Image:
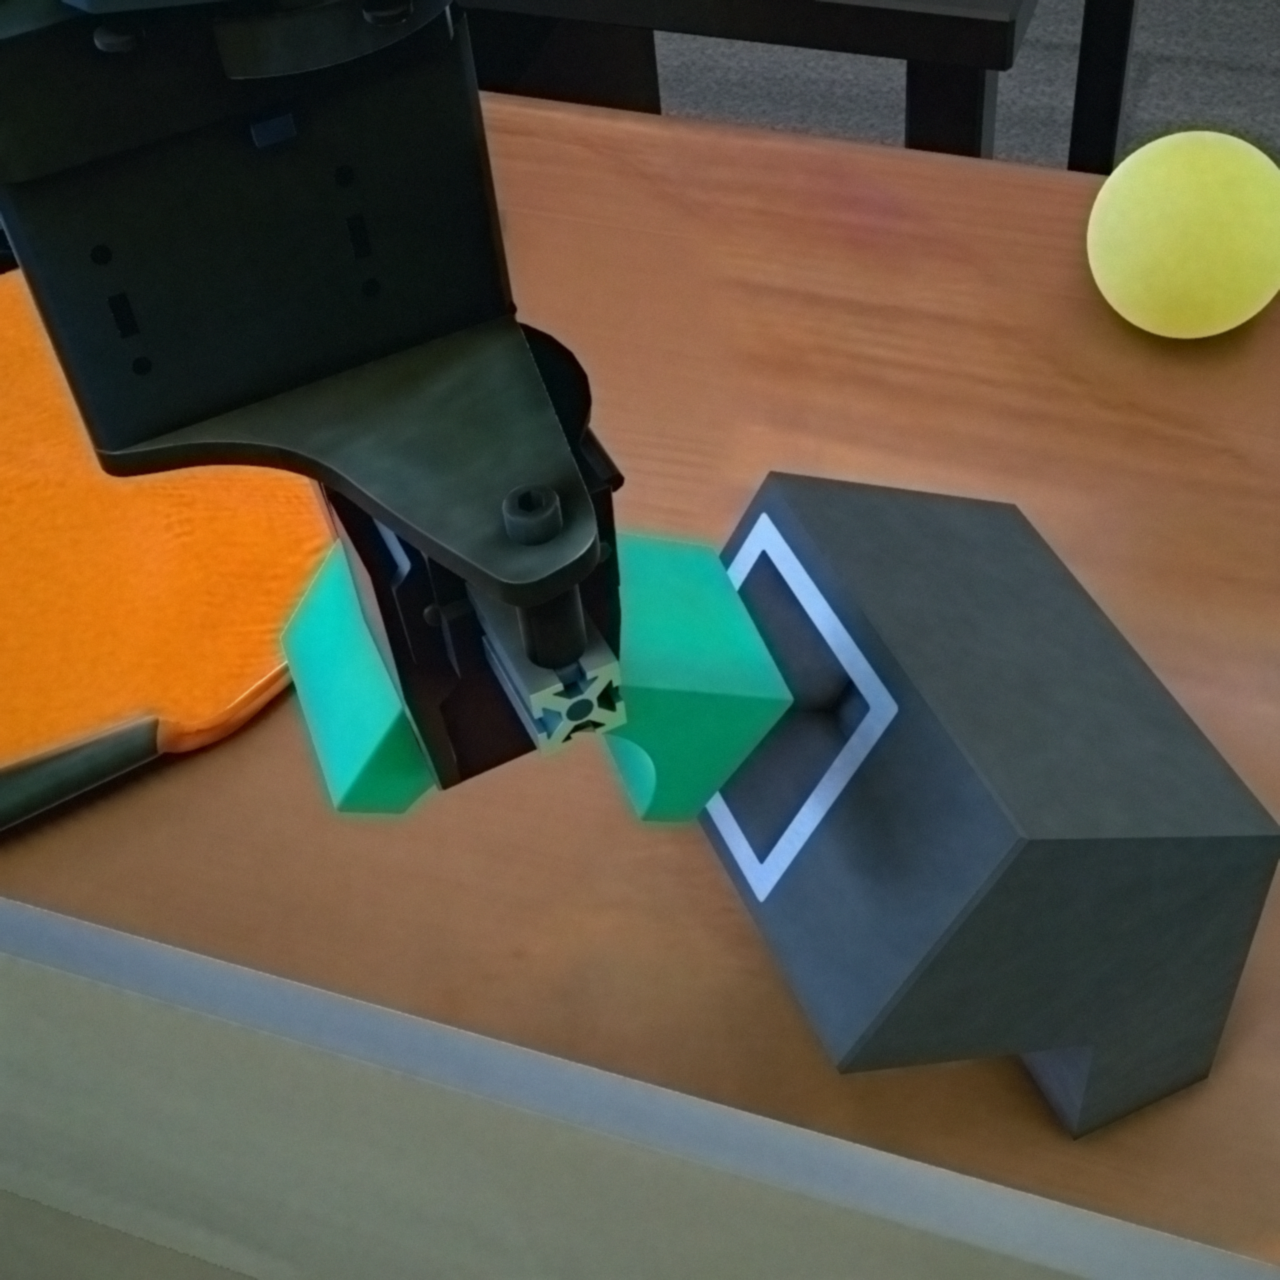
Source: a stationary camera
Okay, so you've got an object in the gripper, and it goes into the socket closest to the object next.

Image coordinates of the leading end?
(703, 684)

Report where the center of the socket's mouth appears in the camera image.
(762, 705)

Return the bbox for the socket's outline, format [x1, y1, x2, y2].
[668, 547, 871, 866]

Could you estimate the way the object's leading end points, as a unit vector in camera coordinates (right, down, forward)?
[0.79, 0.08, 0.61]

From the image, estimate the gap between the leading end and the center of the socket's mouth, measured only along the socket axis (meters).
0.0160 m

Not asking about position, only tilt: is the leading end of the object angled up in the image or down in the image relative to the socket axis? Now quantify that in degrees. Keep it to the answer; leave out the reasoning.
Down, 2°

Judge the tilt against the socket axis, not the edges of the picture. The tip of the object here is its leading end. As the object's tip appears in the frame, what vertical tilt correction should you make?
Tip tilted up

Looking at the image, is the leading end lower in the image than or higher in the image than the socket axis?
Higher

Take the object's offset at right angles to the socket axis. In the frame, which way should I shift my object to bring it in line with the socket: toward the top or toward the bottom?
bottom

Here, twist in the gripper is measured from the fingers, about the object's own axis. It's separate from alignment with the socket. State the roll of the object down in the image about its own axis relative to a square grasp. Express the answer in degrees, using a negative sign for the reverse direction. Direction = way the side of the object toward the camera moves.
8

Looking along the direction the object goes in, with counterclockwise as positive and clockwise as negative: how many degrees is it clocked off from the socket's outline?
-5°

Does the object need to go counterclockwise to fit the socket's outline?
Yes

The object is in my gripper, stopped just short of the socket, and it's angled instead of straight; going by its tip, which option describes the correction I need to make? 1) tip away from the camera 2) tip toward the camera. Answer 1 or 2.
2

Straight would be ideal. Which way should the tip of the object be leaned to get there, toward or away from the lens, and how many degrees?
Toward the lens, 2°

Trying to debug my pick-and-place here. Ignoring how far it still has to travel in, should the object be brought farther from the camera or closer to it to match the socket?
Farther

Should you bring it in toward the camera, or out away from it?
Out away from it
